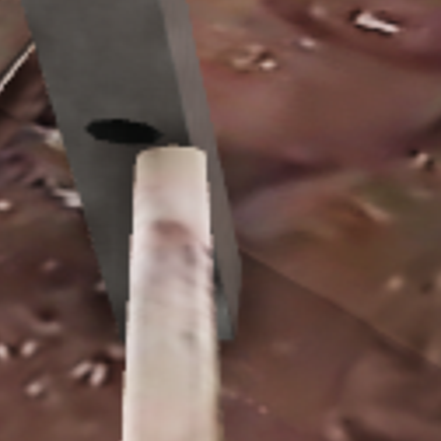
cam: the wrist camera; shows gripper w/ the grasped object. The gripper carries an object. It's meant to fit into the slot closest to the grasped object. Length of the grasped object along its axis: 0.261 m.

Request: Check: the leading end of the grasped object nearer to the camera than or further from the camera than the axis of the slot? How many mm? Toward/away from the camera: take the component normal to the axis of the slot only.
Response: 4 mm nearer
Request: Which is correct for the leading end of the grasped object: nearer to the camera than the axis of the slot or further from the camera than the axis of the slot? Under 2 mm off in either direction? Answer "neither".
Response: nearer
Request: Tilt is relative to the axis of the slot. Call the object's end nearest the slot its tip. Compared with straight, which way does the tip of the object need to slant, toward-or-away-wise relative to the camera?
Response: Toward the camera
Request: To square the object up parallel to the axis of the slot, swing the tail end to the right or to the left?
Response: left
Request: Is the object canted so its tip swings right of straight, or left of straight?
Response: Left
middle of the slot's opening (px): (123, 132)
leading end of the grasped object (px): (170, 155)
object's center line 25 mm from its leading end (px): (171, 216)
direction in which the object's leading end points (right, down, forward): [0.03, -0.30, 0.95]
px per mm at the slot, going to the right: 4.7
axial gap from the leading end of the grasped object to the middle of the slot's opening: 9 mm
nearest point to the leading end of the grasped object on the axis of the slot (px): (117, 160)
